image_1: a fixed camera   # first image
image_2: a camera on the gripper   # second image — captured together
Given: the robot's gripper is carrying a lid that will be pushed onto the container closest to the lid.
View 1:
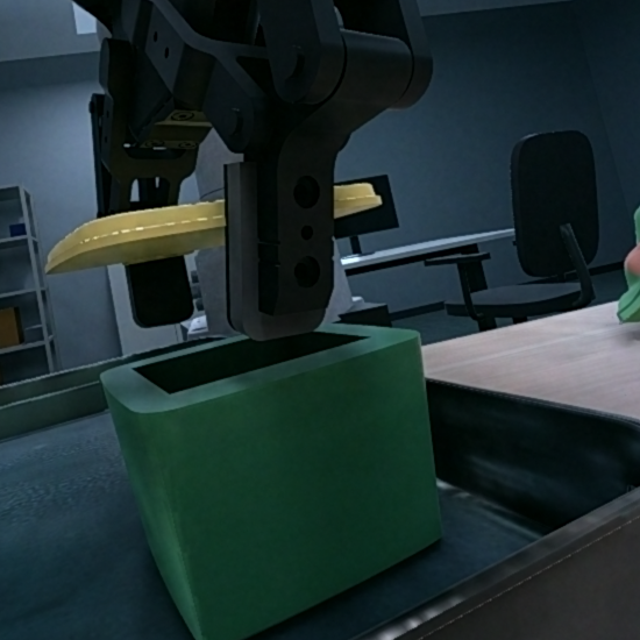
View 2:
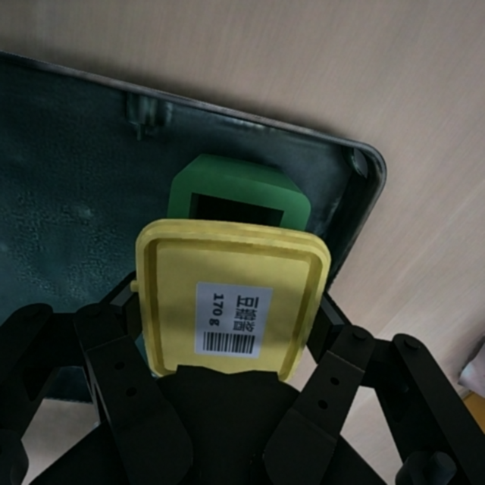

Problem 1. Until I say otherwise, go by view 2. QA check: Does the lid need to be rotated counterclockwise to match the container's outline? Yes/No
No
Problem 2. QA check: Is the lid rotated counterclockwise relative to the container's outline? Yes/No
Yes
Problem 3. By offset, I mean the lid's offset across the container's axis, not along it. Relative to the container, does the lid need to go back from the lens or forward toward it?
Forward toward the lens, 7 mm.
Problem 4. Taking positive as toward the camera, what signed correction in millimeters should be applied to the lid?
+7 mm
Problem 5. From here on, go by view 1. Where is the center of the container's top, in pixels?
(243, 354)
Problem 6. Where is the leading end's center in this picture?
(201, 246)
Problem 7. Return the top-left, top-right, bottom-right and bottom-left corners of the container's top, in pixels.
(93, 371), (301, 320), (445, 331), (127, 423)
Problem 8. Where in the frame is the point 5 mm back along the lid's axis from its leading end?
(198, 230)
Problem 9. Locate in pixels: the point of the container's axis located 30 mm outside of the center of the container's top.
(224, 257)
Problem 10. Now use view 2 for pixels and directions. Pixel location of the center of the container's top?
(229, 254)
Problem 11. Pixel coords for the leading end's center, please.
(224, 311)
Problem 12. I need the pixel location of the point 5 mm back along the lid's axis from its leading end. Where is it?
(224, 320)
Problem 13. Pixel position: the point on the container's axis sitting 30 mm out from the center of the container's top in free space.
(227, 292)
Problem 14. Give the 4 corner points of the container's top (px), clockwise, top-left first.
(173, 160), (321, 196), (269, 320), (156, 300)
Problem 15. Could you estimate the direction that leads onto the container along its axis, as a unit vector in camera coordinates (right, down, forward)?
[0.00, -0.52, 0.85]
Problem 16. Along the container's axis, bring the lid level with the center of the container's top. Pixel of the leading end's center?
(228, 264)
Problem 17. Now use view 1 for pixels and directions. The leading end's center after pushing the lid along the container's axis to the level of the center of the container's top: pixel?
(223, 360)
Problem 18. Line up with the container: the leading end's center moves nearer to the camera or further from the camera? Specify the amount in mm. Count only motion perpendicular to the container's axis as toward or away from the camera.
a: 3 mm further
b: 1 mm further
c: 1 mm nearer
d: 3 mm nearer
a
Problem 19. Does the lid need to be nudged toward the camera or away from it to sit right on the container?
Away from it
